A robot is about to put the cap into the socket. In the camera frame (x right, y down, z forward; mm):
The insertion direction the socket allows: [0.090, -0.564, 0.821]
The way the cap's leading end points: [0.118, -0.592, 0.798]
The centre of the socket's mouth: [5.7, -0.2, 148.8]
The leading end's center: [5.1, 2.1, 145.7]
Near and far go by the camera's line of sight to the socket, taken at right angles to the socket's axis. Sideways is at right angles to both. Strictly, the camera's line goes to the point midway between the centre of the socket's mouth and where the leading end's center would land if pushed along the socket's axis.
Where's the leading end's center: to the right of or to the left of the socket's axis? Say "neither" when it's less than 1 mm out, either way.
neither

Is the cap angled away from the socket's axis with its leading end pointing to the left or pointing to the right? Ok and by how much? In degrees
right, 1 degree

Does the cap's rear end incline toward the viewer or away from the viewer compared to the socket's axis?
away
